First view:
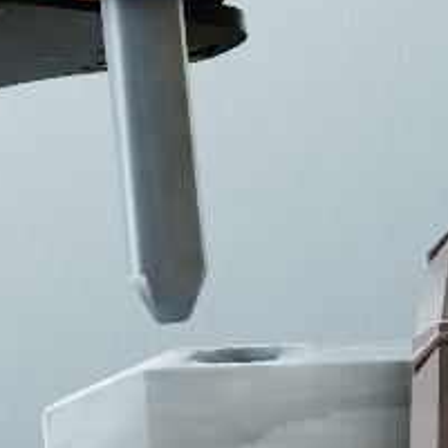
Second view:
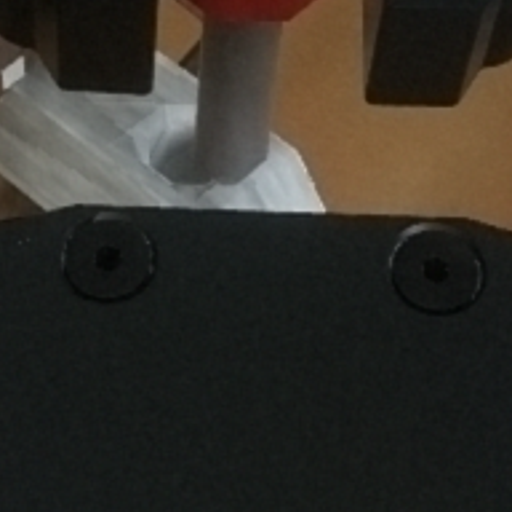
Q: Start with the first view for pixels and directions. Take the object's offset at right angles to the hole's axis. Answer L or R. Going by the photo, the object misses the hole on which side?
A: L

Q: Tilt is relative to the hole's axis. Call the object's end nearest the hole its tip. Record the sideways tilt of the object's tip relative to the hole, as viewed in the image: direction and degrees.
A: Right, 2.2°

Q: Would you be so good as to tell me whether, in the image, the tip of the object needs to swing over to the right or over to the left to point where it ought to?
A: It needs to swing 2.2° over to the left.

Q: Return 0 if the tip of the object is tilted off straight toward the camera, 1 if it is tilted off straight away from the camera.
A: 0

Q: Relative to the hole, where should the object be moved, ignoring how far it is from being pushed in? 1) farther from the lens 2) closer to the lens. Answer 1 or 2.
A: 2

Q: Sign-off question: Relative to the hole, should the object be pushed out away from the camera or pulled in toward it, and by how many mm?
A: In toward the camera, 3.1 mm

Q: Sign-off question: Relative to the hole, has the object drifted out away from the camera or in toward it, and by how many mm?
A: Out away from the camera, 3.1 mm
